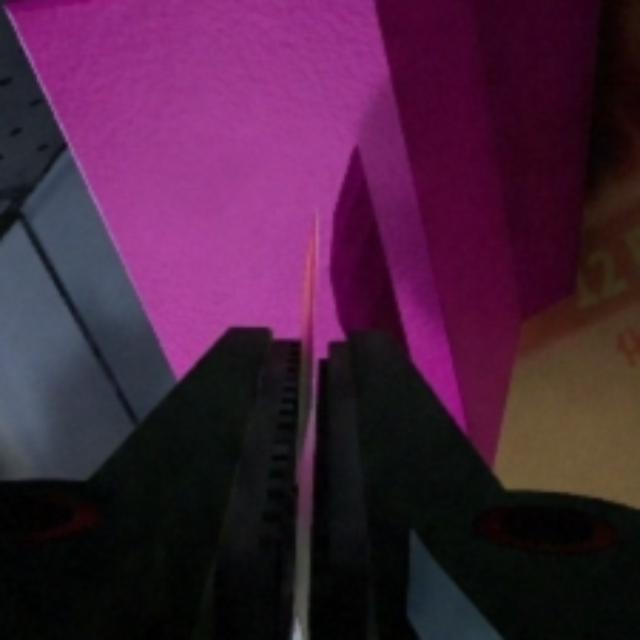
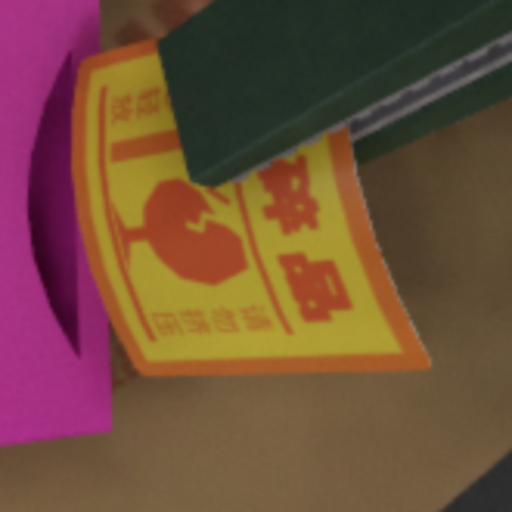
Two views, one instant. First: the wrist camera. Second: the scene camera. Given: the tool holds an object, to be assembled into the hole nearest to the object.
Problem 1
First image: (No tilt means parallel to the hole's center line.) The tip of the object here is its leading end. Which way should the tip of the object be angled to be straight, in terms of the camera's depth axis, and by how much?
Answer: Toward the camera, 19°
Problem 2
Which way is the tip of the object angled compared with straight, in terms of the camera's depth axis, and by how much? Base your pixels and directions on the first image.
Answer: Away from the camera, 19°
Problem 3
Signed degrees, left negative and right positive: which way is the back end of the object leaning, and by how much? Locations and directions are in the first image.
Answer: +9°
